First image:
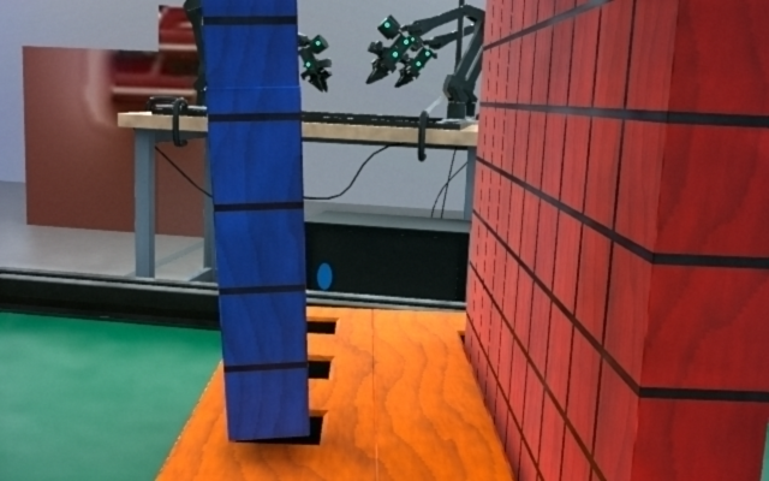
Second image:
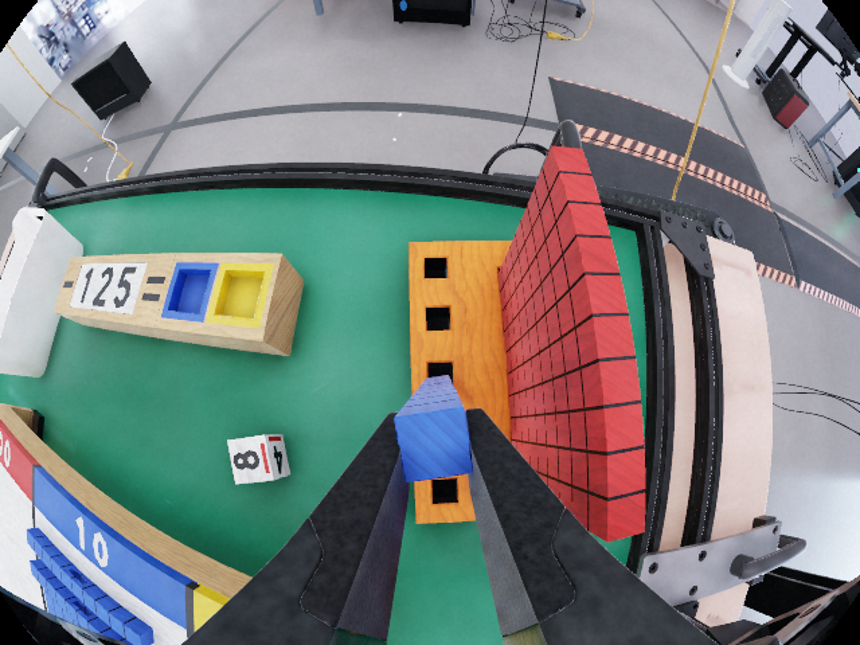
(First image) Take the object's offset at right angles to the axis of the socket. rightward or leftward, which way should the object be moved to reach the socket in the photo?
rightward

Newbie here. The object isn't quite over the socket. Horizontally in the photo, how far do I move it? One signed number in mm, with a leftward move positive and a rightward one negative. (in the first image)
-2.3 mm

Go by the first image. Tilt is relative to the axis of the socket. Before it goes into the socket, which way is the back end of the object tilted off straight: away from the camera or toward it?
The back end is tilted 10° toward the camera.

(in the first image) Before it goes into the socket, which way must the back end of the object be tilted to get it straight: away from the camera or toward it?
The back end must be tilted 10° away from the camera.

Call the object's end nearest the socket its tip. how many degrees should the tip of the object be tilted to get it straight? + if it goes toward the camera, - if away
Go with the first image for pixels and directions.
+10°

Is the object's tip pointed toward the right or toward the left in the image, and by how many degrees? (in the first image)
Toward the right, 3°

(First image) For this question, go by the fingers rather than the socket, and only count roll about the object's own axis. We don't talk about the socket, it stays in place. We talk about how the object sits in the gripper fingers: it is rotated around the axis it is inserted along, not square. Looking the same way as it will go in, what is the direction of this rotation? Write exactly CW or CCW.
CCW

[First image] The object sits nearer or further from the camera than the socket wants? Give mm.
Nearer, 8.6 mm.

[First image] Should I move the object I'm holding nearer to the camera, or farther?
I should move it farther.

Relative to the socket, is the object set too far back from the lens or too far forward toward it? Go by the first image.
Too far forward toward the lens, 8.6 mm.

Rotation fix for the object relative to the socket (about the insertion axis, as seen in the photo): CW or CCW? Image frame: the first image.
CW

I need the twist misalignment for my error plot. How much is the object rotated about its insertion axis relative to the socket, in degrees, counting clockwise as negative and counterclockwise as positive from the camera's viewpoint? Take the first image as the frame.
7°

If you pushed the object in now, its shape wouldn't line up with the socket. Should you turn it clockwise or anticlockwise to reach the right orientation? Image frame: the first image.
Turn it clockwise.
